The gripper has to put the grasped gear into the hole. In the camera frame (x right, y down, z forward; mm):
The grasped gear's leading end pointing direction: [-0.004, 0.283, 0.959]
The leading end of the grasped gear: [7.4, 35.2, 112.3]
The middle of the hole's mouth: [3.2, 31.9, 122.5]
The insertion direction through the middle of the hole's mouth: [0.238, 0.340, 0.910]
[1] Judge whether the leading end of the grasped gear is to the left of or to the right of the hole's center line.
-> right

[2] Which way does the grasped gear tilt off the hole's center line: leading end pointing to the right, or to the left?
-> left

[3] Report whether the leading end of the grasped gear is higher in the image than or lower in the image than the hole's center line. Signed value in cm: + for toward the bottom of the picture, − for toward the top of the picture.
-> 0.7

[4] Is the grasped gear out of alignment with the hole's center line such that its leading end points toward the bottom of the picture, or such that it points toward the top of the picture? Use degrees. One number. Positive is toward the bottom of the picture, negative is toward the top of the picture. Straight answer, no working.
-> -4
